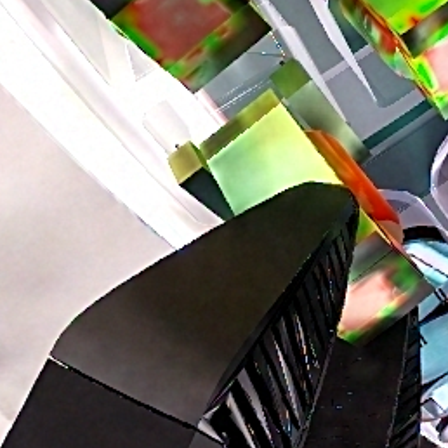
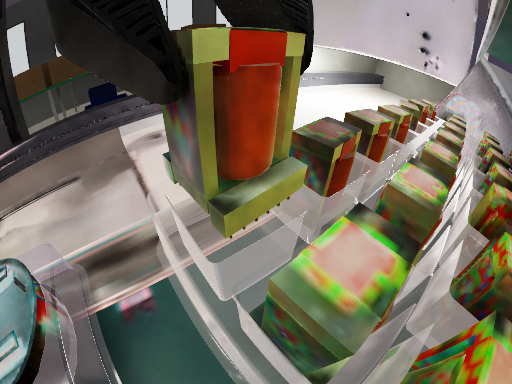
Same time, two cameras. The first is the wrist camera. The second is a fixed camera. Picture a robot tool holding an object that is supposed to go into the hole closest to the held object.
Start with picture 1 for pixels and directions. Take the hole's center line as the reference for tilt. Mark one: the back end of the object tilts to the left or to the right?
right
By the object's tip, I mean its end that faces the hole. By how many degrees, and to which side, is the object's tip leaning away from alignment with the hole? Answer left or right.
3 degrees, left
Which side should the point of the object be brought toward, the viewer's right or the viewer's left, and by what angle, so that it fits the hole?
The viewer's right, 3°
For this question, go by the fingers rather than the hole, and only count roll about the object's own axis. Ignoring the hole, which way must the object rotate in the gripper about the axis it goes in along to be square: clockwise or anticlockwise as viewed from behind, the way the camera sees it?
clockwise
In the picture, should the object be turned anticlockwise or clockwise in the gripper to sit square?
clockwise
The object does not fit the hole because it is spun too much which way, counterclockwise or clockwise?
counterclockwise
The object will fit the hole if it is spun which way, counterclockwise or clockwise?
clockwise
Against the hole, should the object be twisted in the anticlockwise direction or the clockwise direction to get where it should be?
clockwise
